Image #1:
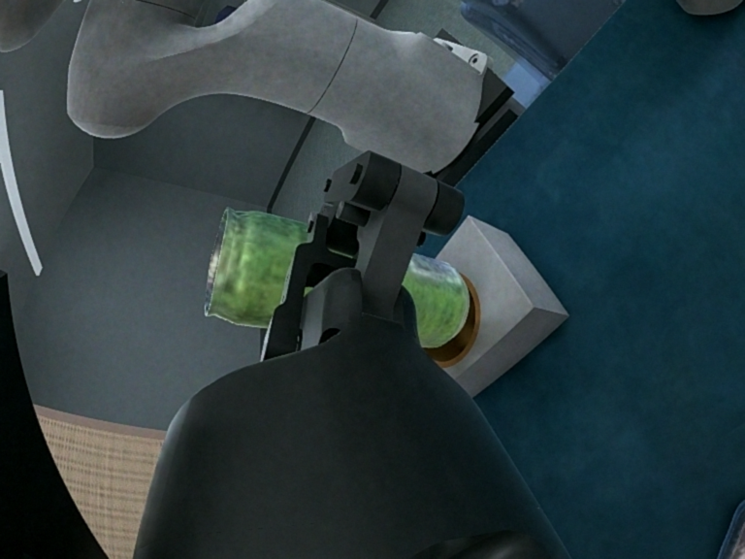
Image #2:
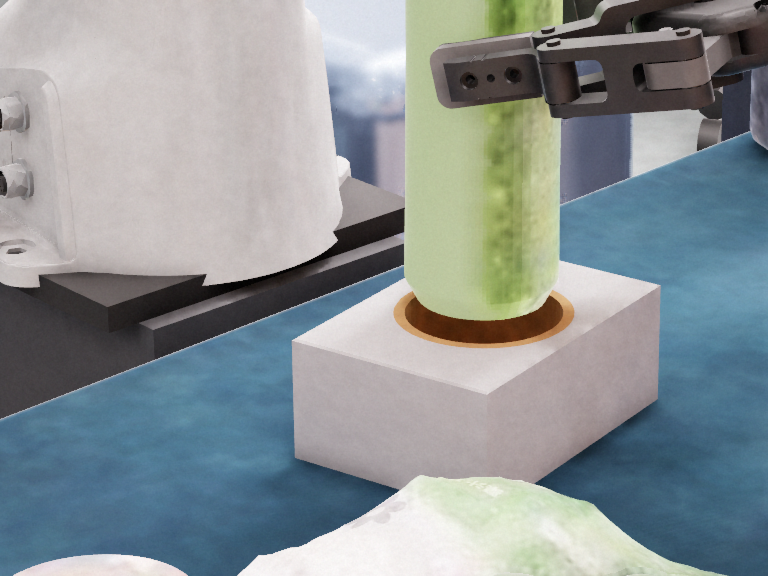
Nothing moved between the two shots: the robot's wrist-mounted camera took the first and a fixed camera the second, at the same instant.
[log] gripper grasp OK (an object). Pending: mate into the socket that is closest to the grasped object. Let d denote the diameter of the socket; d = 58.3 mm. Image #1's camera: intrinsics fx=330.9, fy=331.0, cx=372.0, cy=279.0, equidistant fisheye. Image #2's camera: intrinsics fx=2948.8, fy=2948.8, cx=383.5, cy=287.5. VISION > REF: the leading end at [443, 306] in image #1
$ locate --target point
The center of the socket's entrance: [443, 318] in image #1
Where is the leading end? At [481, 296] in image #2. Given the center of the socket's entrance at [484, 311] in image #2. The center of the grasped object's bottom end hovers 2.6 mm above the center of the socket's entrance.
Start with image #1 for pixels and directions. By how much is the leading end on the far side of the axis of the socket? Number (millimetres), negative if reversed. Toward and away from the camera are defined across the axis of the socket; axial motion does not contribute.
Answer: -0.4
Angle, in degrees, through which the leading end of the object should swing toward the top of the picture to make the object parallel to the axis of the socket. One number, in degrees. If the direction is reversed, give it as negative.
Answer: 0
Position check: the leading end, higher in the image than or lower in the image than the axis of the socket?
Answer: higher
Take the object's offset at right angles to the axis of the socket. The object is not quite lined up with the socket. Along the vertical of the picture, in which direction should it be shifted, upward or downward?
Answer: Downward
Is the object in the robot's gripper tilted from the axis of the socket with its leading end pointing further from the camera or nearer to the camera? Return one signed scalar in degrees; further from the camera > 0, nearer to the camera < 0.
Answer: 1
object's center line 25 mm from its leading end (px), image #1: [415, 300]
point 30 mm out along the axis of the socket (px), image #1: [409, 313]
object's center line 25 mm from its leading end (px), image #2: [482, 233]
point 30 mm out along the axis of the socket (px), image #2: [484, 235]
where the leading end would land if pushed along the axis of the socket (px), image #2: [481, 302]
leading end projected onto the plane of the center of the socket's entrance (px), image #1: [446, 306]
